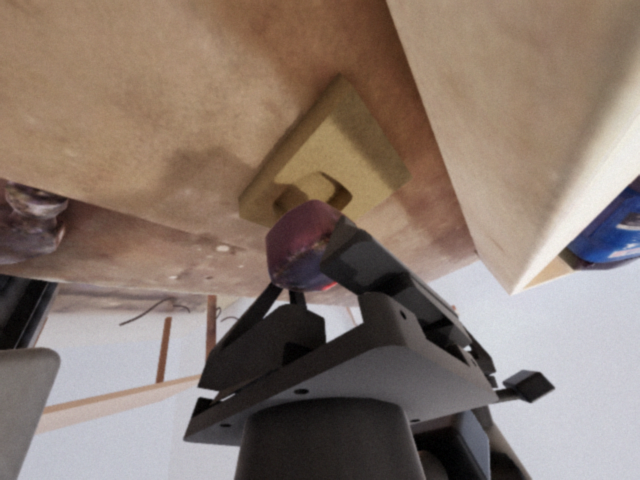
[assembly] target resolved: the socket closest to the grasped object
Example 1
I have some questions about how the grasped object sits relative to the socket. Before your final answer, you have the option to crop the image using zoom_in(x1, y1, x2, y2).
zoom_in(180, 110, 350, 280)
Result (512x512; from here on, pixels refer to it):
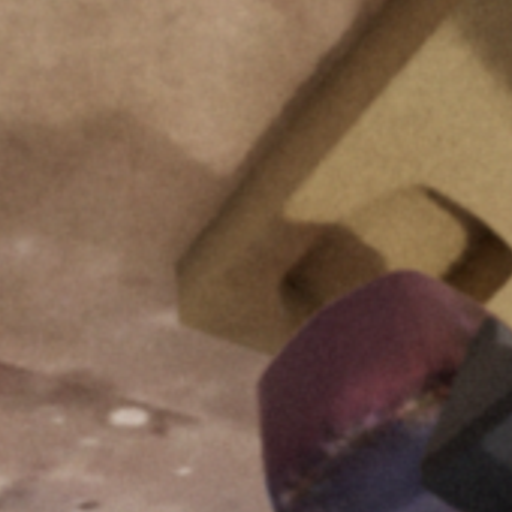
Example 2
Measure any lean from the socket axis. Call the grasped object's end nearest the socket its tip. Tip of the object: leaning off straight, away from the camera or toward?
Away
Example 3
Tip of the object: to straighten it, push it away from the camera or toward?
Toward
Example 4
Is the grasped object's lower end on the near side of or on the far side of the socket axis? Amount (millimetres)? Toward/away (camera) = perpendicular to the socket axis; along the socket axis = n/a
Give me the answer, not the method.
3 mm to the near side
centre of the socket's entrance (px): (403, 286)
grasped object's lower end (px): (396, 372)
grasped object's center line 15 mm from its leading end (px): (410, 414)
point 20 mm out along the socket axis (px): (421, 337)
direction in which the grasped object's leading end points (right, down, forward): [-0.26, -0.73, 0.63]
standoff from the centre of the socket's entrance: 31 mm
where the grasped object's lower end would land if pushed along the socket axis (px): (370, 289)
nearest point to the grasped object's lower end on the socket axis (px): (431, 367)
